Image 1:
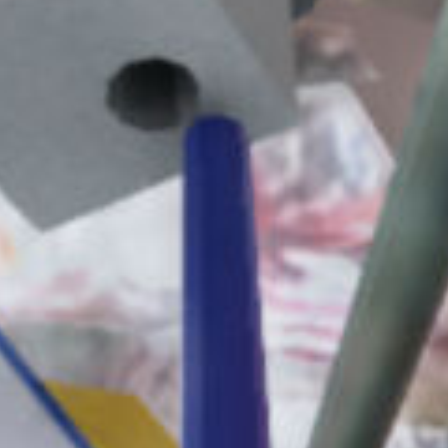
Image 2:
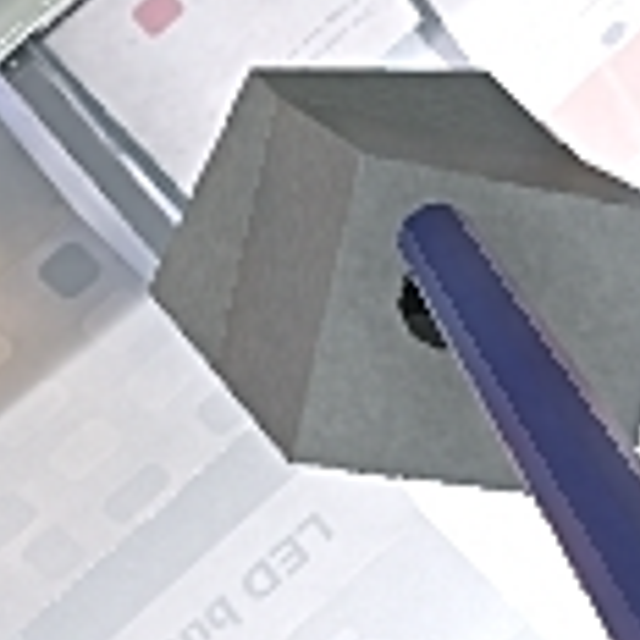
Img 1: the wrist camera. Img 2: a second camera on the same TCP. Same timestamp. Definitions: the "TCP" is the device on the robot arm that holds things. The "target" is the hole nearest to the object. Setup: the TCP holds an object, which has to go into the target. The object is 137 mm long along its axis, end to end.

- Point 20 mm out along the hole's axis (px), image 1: (153, 227)

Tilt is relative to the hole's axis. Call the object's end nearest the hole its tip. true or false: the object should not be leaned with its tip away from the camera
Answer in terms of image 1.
true
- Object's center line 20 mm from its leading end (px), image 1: (219, 256)
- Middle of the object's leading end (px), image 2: (436, 239)
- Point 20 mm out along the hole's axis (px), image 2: (517, 348)
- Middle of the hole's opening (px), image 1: (153, 96)
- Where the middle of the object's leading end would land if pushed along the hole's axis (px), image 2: (423, 230)

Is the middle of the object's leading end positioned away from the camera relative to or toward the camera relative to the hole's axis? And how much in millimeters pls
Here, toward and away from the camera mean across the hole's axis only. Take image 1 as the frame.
3 mm away

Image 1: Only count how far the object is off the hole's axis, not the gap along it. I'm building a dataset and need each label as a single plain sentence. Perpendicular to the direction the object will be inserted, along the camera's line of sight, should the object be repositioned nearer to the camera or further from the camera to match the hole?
It should be repositioned nearer to the camera.

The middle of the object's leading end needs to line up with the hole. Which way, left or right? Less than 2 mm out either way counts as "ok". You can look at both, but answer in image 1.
Left

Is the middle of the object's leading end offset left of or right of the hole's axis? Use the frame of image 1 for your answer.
Right
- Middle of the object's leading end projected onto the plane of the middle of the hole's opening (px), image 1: (214, 116)
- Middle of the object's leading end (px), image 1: (215, 143)
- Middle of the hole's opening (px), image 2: (452, 298)
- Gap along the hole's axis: 4 mm
